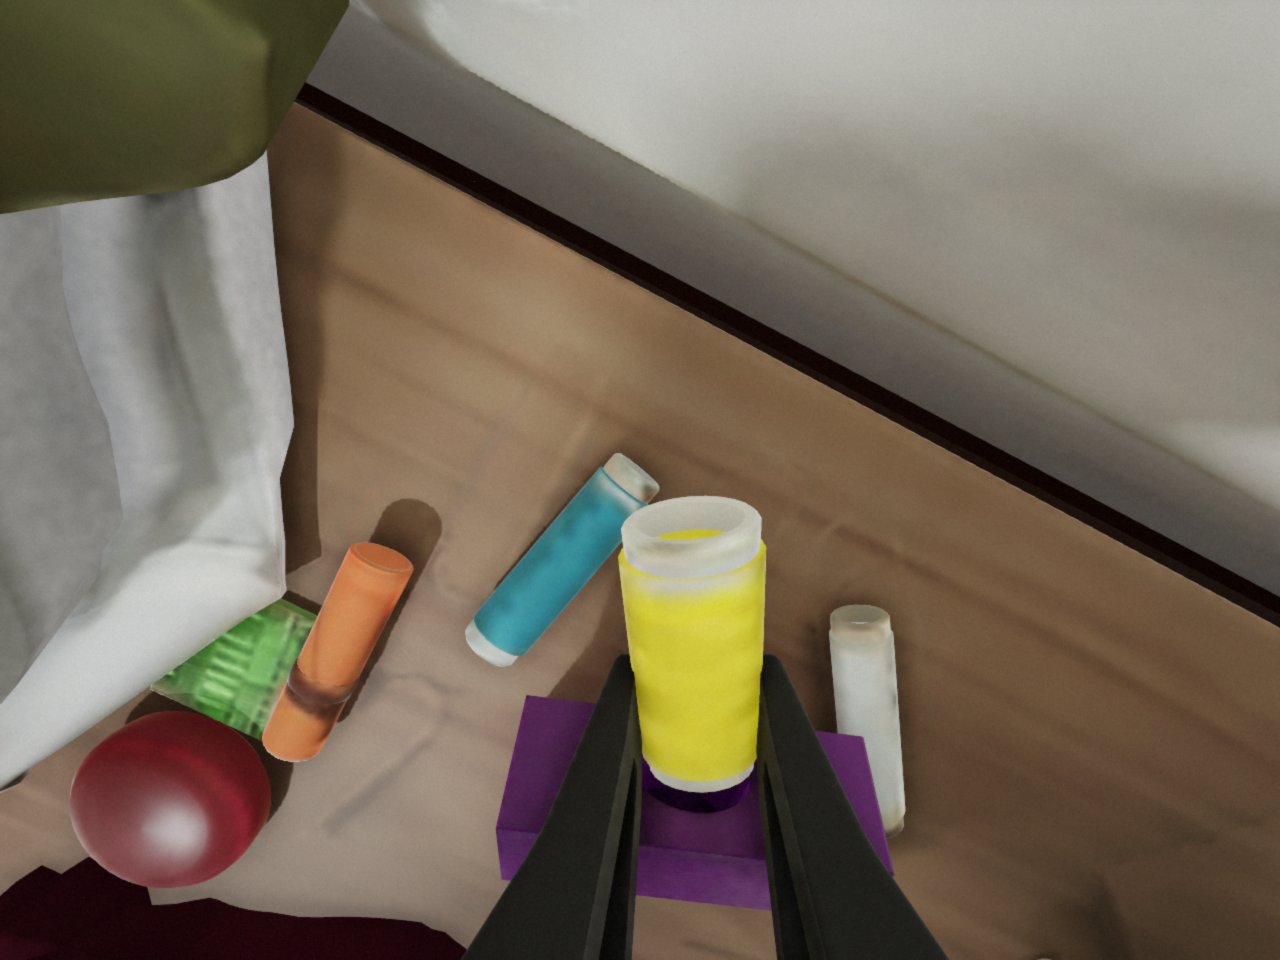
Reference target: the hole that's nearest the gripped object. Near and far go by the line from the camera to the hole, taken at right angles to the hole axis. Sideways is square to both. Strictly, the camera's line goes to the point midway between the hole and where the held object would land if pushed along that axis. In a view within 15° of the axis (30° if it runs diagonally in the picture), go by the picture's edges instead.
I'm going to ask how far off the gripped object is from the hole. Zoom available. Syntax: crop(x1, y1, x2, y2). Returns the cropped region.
crop(590, 490, 1050, 950)
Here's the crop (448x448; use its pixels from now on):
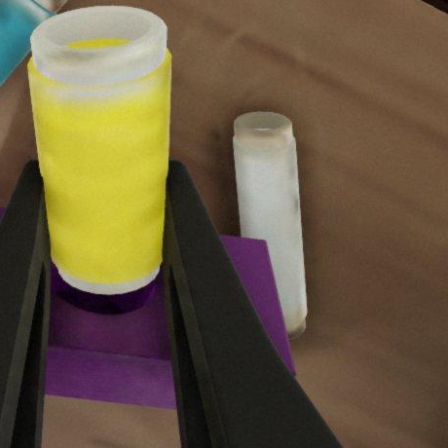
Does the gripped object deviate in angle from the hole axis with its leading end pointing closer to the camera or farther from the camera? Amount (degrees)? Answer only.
closer, 2°
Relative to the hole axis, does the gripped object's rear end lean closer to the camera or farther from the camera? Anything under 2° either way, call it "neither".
farther
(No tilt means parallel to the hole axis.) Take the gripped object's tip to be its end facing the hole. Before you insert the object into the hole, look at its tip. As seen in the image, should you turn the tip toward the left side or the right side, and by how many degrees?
The left side, 15 degrees
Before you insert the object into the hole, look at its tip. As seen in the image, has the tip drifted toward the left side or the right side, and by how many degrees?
The right side, 15 degrees
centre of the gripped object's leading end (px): x=108, y=267
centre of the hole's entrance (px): x=100, y=276
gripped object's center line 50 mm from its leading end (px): x=94, y=60
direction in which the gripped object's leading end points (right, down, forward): [0.09, 0.84, 0.53]
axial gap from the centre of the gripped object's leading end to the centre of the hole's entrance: 4.3 mm
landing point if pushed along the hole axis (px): x=104, y=277
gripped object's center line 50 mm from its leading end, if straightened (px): x=179, y=101
